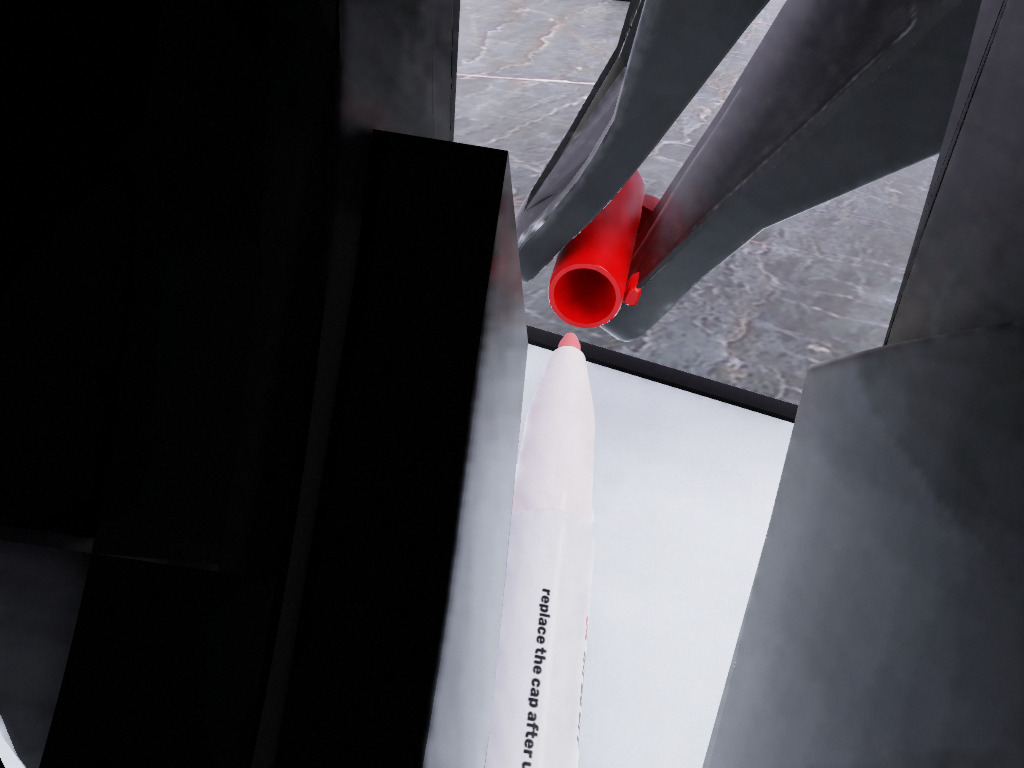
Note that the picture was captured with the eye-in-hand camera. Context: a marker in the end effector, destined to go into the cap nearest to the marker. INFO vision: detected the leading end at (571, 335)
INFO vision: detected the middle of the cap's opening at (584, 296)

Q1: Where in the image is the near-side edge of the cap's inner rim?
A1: (591, 269)
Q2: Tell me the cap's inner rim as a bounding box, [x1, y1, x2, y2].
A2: [553, 268, 615, 323]
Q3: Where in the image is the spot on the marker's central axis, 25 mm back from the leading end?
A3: (554, 483)
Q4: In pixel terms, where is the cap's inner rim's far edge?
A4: (577, 322)
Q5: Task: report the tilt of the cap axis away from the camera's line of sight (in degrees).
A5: 29°
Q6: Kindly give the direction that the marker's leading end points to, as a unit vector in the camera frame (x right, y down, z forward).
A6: [0.12, -0.69, 0.72]
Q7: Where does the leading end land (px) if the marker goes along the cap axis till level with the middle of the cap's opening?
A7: (584, 285)
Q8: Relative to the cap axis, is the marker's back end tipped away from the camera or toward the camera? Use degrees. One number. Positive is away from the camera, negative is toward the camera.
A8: +10
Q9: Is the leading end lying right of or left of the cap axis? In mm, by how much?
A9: 0 mm
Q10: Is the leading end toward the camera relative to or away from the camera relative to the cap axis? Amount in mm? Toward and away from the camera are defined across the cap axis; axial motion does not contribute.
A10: toward, 2 mm
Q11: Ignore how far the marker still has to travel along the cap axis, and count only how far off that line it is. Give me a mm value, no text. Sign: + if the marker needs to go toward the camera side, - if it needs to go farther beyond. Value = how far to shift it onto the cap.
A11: -2
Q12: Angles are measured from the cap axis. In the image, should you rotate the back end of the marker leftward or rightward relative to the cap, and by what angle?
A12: Leftward, 5°
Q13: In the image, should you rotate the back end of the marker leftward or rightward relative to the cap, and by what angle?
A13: Leftward, 5°
